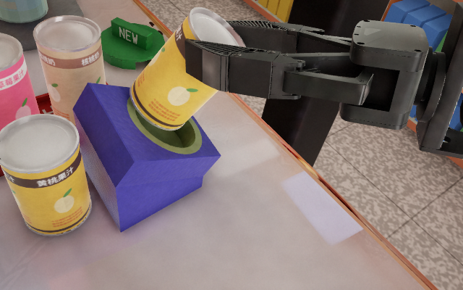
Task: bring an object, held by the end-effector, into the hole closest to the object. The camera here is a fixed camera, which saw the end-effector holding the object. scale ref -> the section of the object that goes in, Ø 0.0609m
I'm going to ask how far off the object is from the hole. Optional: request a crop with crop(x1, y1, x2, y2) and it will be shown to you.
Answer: crop(60, 0, 300, 240)
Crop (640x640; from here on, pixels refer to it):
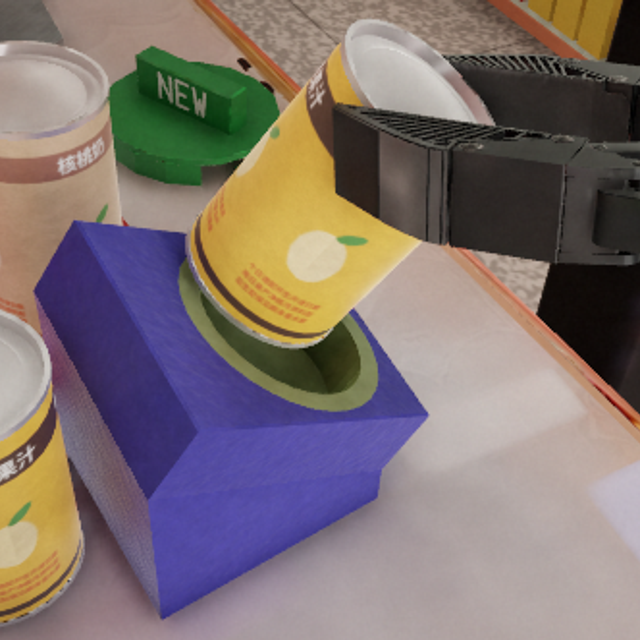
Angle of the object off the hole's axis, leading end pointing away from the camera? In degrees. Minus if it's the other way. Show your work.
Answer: If it were straight, the object would be seen about 61° from end-on
It's seen about 52° from end-on
Its tail end leans 61 - 52 = 9° towards the camera, so its leading end points away from the camera
Answer: +9
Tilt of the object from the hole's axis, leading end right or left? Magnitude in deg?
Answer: Left, 6 degrees
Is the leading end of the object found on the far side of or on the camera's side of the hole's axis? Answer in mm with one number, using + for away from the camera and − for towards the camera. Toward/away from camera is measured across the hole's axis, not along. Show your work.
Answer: Leading end at (263, 275), hole at (283, 324)
Gap along the axis ≈ 5.9 mm
Pushed straight in, it lands at (255, 287)
Its miss has a component of 13.5 px away from the camera
Scale that way ≈ 1.43 px/mm
Offset = 13.5 / 1.43 = 9.4 mm
Answer: +9.4
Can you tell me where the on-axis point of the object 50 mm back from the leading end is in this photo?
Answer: (345, 186)
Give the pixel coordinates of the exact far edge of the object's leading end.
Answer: (294, 237)
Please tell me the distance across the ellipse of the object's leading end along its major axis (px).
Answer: 177 px
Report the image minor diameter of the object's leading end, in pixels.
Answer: 106 px
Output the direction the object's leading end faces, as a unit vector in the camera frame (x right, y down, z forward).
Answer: [-0.64, 0.52, 0.56]
